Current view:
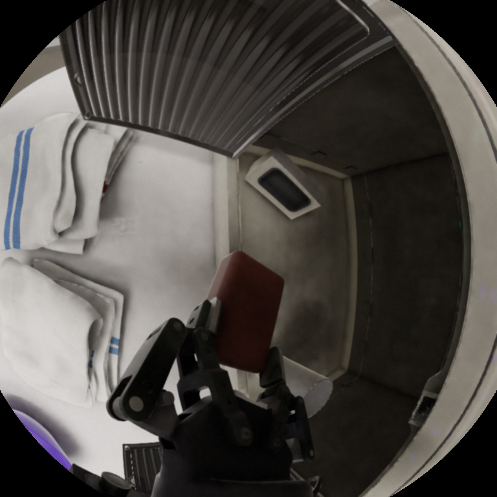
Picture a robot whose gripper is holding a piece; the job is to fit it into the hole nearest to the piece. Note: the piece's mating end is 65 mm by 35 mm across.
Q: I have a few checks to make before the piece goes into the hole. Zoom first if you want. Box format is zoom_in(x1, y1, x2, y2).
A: zoom_in(120, 70, 390, 340)
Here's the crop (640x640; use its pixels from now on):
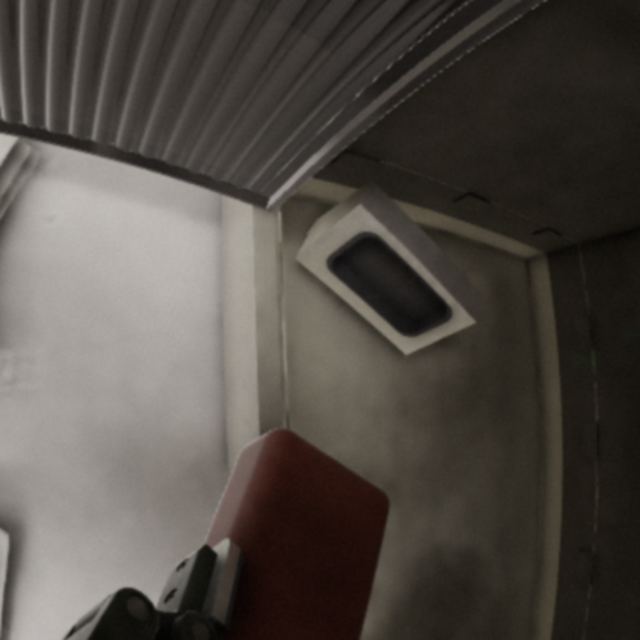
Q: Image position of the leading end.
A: [319, 467]
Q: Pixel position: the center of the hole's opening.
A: [390, 288]
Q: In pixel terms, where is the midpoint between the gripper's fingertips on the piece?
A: [296, 604]
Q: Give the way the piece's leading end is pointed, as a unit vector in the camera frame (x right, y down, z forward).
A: [0.27, -0.80, 0.54]
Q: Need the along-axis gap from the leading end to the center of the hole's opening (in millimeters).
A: 114
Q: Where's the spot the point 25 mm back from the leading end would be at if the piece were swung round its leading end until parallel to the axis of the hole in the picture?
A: [300, 519]
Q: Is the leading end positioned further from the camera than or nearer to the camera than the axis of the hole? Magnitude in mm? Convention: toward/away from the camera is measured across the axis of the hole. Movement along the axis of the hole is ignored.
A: 6 mm further
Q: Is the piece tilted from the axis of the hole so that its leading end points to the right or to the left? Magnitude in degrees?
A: 3 deg left
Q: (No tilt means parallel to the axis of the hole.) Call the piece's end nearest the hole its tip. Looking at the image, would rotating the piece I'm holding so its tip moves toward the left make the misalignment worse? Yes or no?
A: Yes
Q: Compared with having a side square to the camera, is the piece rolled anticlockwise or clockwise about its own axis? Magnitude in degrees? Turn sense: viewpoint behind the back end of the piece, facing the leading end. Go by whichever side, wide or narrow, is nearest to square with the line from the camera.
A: 30 deg clockwise
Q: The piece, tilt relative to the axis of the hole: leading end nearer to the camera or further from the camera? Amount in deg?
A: 3 deg further
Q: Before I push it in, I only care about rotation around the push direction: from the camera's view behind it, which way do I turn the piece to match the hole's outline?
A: Clockwise
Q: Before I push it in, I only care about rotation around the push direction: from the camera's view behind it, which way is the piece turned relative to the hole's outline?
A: Counterclockwise
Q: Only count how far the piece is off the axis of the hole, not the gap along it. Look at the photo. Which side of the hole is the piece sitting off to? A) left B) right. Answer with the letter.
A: A
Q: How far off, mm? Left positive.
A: 4 mm
